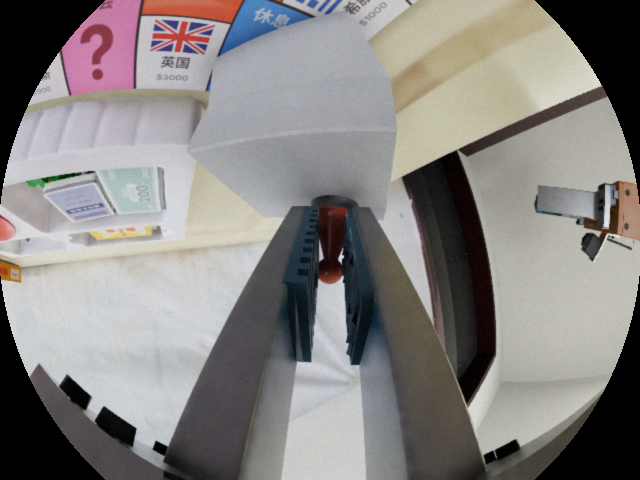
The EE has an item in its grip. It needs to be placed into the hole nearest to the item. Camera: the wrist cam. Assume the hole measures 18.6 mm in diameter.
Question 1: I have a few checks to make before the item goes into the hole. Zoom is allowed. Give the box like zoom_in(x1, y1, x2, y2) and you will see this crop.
zoom_in(280, 170, 420, 310)
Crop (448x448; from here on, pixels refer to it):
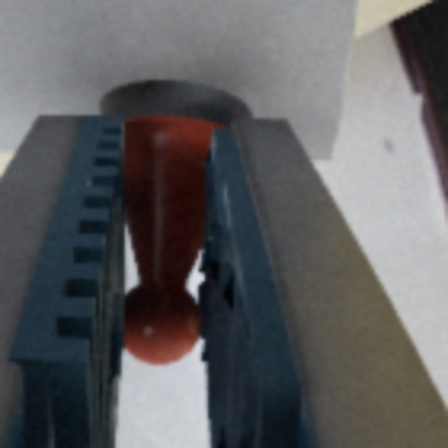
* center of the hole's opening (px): (175, 114)
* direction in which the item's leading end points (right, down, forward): [0.10, -0.98, 0.15]
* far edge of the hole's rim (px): (173, 142)
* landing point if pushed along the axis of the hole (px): (178, 107)
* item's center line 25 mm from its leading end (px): (156, 353)
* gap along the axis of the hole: 4 mm
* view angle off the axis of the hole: 67 degrees
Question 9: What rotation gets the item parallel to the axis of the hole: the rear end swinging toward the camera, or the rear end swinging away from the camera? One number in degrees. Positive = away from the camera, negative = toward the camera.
-6
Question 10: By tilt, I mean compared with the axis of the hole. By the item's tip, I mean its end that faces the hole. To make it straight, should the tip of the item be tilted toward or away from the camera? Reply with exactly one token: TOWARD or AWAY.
AWAY
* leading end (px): (175, 136)
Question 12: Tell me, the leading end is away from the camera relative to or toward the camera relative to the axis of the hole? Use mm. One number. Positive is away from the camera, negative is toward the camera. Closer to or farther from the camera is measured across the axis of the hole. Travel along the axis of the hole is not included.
-2
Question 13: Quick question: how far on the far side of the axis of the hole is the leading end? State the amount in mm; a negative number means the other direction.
-2
